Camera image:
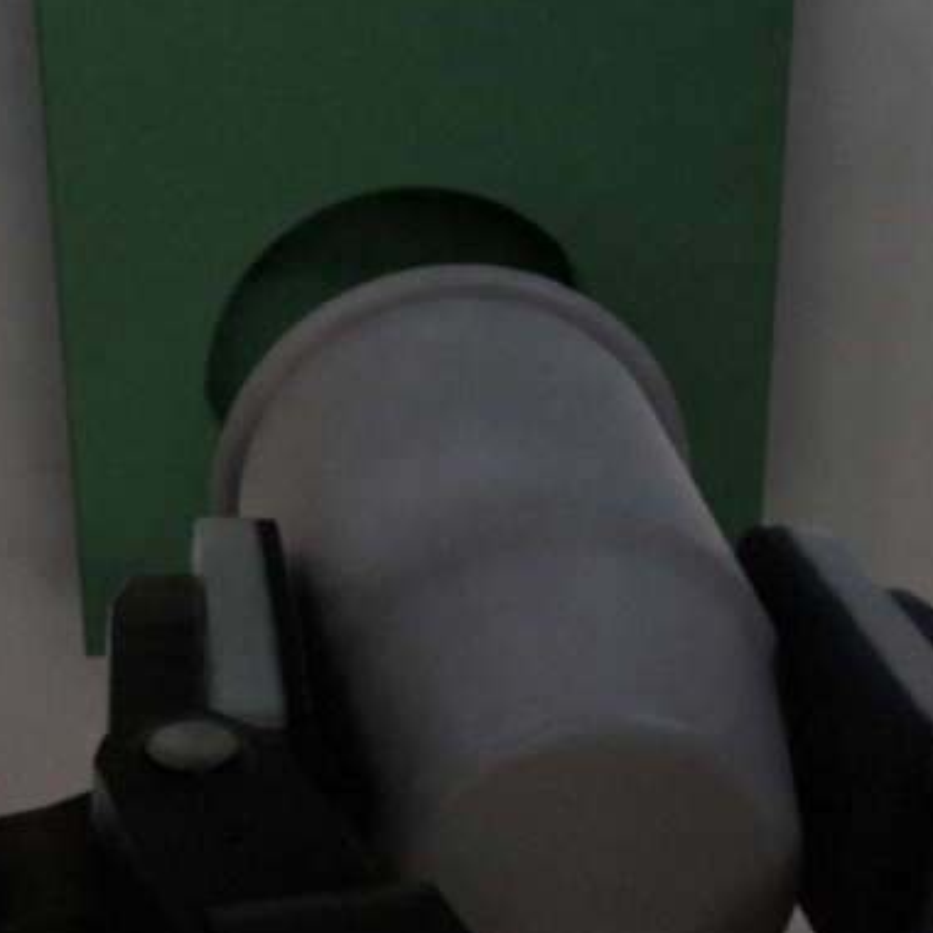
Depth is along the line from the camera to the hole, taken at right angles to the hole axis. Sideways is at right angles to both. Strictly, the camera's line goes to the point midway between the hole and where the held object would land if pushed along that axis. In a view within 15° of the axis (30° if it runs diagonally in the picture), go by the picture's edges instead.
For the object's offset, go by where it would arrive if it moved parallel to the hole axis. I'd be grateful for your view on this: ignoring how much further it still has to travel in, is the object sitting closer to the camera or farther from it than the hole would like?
closer
